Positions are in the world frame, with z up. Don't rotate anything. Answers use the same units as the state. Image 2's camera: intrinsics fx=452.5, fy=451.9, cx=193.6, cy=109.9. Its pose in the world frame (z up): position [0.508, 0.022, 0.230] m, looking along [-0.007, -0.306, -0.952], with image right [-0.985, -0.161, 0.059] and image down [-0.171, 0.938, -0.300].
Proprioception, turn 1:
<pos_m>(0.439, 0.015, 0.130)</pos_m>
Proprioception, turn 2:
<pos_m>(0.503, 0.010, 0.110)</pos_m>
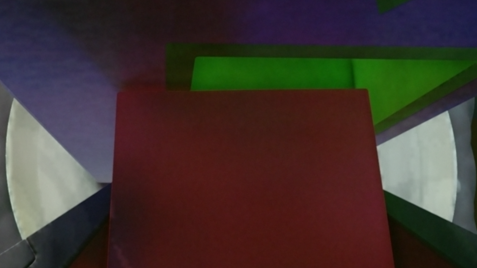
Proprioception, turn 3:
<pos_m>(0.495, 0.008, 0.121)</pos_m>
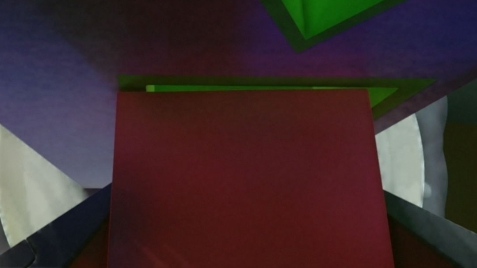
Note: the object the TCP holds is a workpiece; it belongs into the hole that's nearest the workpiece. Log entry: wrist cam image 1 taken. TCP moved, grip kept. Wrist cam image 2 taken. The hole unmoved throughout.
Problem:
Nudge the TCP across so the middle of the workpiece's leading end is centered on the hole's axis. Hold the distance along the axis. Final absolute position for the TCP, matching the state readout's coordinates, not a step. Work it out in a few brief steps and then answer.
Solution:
Now at (0.495, 0.008, 0.121)
Move by (-0.004, -0.001, 0.000)
x: 0.495 - 0.004 = 0.491
y: 0.008 - 0.001 = 0.007
z: 0.121 + 0.000 = 0.121
So: (0.491, 0.007, 0.121)

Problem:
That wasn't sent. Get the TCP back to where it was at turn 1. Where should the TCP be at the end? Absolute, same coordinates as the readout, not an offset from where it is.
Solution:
(0.439, 0.015, 0.130)
